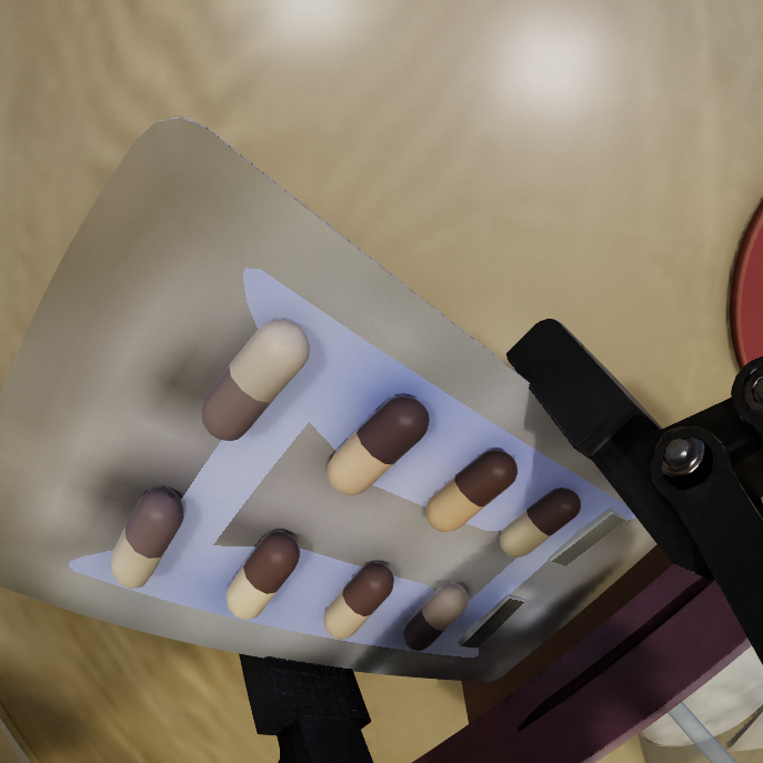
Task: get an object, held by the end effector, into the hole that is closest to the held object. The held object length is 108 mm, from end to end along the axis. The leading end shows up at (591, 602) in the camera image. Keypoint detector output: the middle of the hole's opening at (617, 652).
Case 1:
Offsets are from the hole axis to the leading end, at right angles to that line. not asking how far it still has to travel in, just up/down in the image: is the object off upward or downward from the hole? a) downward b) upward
b
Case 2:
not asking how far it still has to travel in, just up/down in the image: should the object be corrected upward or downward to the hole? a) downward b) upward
a
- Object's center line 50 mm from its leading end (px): (423, 557)
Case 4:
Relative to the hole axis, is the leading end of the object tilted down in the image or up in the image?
Down
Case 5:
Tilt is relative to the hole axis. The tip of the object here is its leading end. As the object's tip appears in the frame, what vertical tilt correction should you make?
Tip tilted up
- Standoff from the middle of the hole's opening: 2.9 mm
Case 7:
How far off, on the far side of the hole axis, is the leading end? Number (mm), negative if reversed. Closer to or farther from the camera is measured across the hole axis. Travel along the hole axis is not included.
5.5
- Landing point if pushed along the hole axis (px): (596, 603)
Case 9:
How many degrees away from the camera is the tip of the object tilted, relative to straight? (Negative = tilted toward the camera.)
-6.5°
